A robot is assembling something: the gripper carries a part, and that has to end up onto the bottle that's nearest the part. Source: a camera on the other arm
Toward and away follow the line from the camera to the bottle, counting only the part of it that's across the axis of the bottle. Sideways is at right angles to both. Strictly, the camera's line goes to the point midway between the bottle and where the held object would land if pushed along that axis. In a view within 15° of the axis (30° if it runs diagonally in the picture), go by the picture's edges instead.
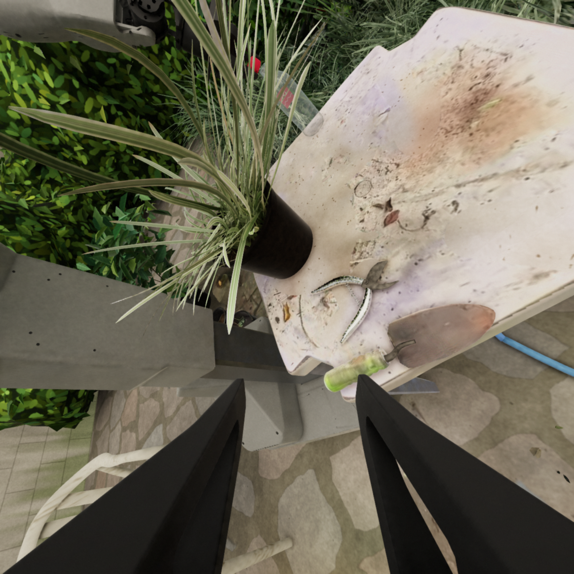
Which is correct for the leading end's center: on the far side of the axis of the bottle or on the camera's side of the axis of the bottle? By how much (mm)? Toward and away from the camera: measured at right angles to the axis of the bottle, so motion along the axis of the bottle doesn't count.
Can't tell exactly from this view: probably between 25.0 mm to the camera's side and 1.0 mm to the far side. I'd look again from closer, or from another side.
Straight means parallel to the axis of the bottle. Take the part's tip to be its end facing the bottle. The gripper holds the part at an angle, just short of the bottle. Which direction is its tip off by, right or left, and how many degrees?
Right, 13 degrees
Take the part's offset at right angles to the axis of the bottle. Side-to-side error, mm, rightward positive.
-10.9 mm
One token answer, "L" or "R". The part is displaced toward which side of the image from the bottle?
L
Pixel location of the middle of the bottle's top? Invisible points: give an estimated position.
(262, 67)
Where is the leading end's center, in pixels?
(256, 68)
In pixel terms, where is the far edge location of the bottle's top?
(261, 66)
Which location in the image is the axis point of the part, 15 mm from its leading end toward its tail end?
(250, 64)
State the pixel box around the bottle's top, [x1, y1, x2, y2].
[259, 61, 266, 72]
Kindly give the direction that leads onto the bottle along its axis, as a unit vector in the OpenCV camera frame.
[0.67, 0.28, 0.68]
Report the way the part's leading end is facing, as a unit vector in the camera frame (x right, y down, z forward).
[0.80, 0.14, 0.58]
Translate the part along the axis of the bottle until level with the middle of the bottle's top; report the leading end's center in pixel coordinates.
(260, 72)
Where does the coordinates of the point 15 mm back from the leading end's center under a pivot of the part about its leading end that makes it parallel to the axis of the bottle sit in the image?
(251, 63)
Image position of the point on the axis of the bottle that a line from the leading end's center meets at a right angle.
(259, 63)
